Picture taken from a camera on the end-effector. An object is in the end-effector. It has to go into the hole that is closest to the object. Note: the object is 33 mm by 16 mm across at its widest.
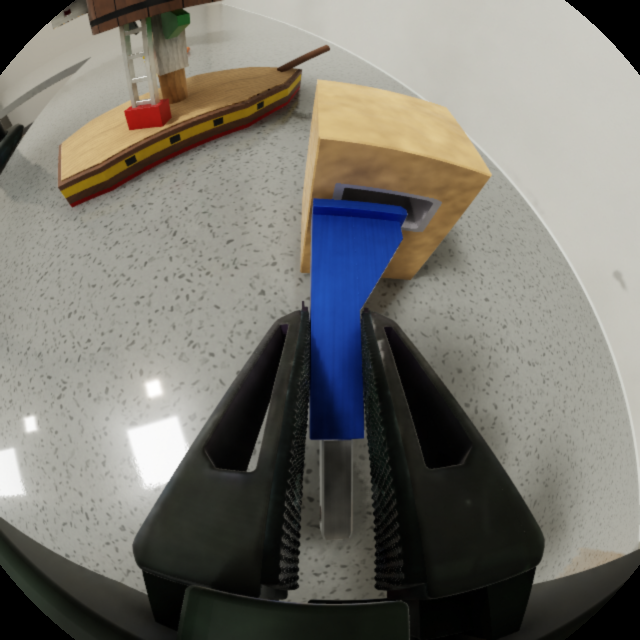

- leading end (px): [357, 216]
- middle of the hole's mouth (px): [384, 209]
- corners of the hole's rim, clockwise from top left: [344, 187], [434, 201], [416, 229], [336, 219]
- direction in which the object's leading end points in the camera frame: [0.00, -0.94, 0.35]
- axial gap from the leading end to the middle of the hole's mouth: 2.3 mm
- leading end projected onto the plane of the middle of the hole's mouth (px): [356, 211]
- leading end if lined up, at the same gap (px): [385, 214]
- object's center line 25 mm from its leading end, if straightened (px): [364, 274]

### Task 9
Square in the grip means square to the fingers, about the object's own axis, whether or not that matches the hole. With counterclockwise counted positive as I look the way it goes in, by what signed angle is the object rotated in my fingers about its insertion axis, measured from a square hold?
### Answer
-7°

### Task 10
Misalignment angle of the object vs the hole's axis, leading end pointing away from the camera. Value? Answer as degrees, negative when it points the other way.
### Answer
-1

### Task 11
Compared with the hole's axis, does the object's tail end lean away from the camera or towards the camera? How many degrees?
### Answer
1° away

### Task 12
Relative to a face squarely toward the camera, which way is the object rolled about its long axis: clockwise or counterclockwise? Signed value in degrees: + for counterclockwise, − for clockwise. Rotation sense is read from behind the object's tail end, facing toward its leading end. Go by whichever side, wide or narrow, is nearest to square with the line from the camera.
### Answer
-15

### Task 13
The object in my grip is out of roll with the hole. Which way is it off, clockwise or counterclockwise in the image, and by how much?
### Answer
Counterclockwise, by 3°.

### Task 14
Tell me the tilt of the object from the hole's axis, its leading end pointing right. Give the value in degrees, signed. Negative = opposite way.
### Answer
1

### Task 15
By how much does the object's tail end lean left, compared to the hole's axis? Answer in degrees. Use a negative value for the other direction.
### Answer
1
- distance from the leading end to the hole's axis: 10.4 mm
